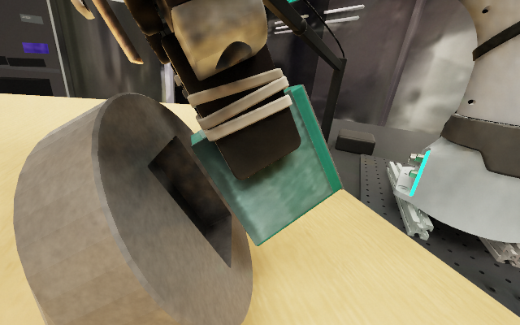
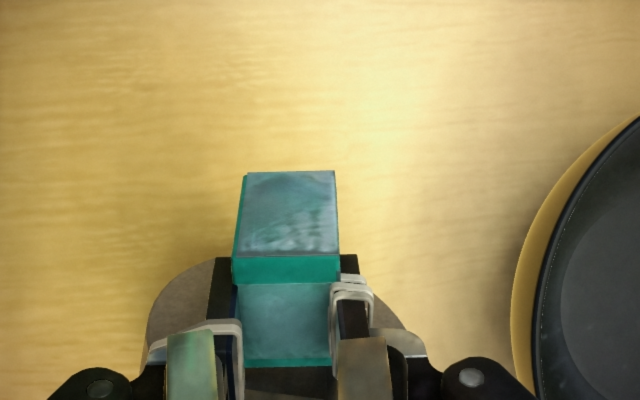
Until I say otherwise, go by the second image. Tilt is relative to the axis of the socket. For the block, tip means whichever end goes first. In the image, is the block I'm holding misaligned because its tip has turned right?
Yes
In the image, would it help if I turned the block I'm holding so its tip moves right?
No
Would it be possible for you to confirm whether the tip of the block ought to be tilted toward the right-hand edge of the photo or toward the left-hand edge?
It ought to be tilted toward the left-hand edge.
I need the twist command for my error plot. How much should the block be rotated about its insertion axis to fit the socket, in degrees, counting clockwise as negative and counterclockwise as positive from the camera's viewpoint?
2°
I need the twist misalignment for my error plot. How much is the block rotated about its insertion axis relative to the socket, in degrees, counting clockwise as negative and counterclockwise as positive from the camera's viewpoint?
-2°
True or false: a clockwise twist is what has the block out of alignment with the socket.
True
